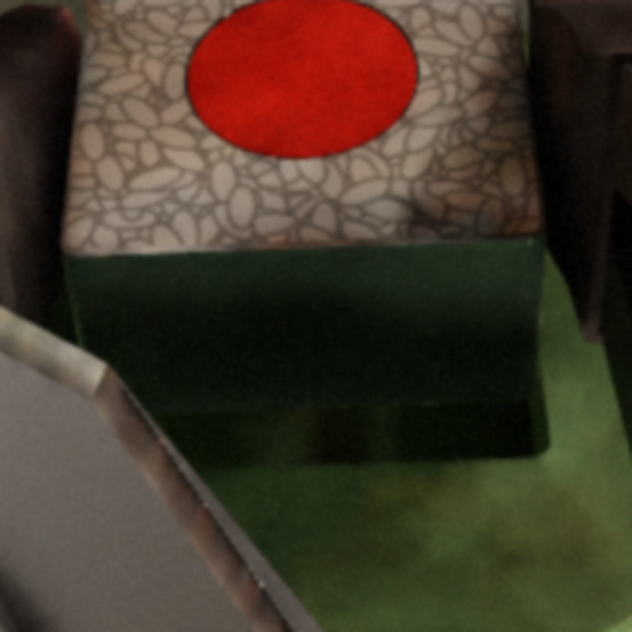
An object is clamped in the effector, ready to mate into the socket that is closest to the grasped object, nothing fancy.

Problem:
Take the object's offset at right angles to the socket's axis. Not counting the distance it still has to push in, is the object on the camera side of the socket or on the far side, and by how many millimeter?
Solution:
On the far side, 4.3 mm.
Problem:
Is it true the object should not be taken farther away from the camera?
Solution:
Yes
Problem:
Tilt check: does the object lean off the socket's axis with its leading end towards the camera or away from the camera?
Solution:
away
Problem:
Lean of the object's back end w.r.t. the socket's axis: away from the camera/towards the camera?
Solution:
towards
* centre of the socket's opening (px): (314, 290)
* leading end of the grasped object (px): (312, 238)
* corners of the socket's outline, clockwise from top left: (114, 150), (510, 136), (552, 456), (80, 473)
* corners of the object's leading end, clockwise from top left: (119, 97), (502, 83), (539, 403), (90, 419)
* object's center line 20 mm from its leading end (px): (302, 76)
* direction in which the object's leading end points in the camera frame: [0.03, 0.74, 0.67]
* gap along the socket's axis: 0.20 cm
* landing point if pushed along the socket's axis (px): (313, 254)
